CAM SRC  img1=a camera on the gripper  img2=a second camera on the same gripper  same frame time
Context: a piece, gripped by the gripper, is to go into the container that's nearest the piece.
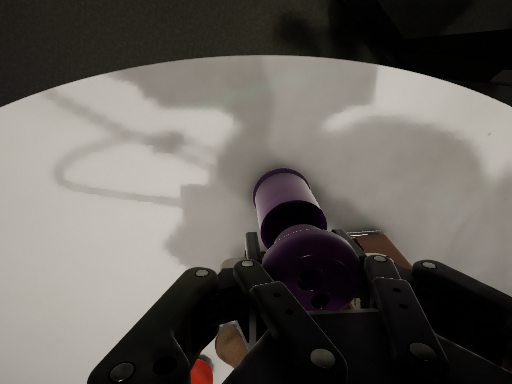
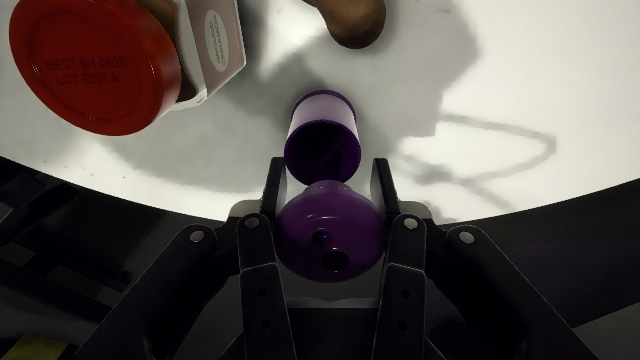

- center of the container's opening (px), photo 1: (294, 230)
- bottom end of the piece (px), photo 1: (300, 248)
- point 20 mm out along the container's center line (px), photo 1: (300, 249)
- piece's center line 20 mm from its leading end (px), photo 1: (309, 273)
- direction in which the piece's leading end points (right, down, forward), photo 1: [-0.05, -0.41, 0.91]
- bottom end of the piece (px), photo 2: (328, 206)
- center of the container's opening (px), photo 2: (322, 156)
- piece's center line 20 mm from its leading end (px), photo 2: (329, 234)
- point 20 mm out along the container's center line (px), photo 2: (321, 175)
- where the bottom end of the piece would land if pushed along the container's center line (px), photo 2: (328, 171)
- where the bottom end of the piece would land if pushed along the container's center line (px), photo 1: (289, 217)
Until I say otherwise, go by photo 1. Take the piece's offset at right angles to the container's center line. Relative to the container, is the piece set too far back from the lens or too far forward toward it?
Too far forward toward the lens, 10.0 mm.
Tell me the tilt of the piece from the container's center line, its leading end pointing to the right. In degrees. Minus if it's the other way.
1
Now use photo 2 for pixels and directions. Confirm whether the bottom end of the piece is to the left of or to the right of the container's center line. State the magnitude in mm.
3.2 mm right
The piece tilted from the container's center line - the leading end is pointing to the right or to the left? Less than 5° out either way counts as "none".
none
